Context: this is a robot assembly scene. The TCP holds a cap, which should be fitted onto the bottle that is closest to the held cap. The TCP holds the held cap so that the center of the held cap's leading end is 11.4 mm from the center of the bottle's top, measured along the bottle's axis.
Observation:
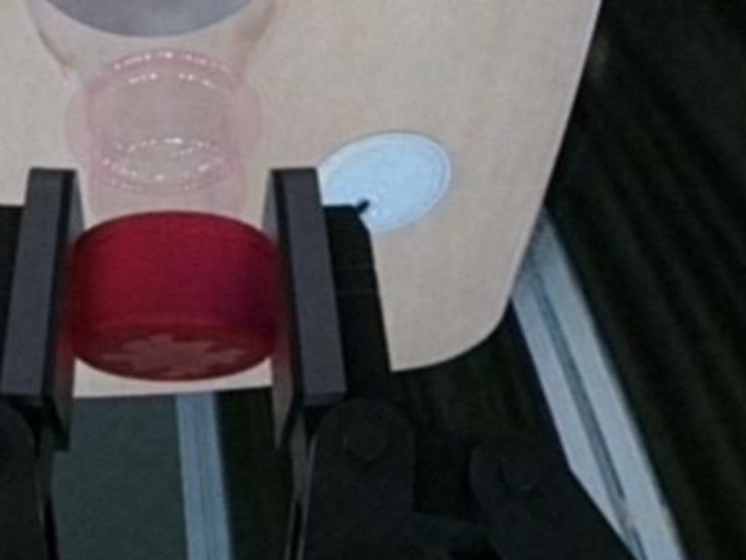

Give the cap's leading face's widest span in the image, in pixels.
201 px
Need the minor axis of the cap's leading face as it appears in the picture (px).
80 px
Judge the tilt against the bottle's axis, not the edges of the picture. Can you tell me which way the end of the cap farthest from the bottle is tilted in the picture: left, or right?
Left
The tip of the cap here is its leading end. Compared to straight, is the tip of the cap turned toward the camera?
Yes
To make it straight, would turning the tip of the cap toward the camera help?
No
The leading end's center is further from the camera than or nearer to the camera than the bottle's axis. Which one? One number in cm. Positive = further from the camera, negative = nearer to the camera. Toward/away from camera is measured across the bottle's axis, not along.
0.0
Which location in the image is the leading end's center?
(173, 253)
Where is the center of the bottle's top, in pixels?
(168, 196)
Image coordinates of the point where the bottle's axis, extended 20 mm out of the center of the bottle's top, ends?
(176, 298)
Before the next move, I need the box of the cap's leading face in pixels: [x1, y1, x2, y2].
[72, 209, 273, 290]
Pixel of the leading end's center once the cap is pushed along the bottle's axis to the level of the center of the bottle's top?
(168, 197)
